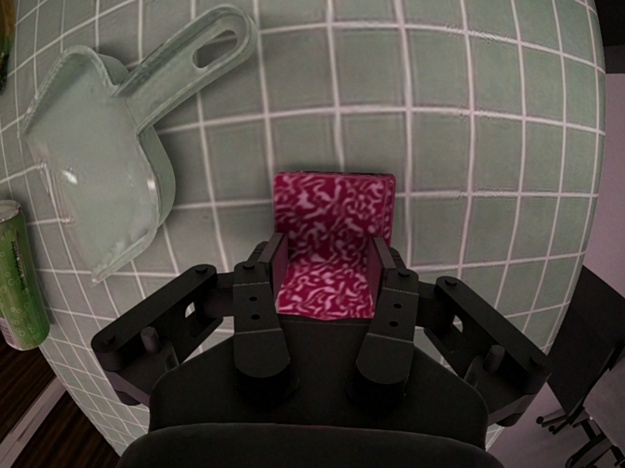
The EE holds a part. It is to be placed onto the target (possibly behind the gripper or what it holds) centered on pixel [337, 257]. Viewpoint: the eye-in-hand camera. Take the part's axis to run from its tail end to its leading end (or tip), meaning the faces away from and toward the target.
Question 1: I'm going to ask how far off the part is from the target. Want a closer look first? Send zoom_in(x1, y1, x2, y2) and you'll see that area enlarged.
zoom_in(210, 70, 460, 320)
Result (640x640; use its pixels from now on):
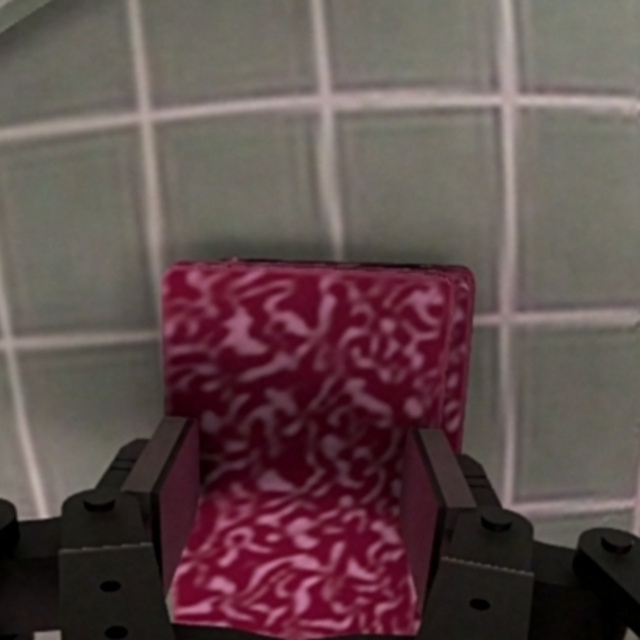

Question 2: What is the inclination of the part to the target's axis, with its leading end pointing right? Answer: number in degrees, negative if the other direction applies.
1

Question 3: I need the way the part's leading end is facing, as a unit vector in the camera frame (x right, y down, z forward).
[0.06, -0.39, 0.92]

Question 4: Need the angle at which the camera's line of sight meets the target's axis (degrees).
26°

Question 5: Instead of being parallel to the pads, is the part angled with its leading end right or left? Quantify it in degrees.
Can't tell exactly from this view: somewhere between 5° left and 30° right. A closer look or another angle would help.

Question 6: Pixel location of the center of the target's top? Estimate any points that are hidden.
[327, 480]

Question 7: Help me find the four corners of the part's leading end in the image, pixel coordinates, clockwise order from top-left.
[165, 259], [456, 272], [409, 636], [175, 624]

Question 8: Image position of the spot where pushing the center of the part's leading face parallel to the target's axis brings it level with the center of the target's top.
[301, 467]

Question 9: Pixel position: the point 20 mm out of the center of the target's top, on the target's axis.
[329, 526]

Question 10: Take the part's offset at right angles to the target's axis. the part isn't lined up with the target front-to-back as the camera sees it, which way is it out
forward, toward the camera

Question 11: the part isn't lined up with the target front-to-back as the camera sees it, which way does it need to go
back, away from the camera

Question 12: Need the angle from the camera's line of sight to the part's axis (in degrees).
26°

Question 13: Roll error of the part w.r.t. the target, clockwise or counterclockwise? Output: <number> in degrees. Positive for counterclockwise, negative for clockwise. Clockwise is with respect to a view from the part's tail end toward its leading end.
-1

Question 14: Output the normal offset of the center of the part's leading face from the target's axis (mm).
6 mm
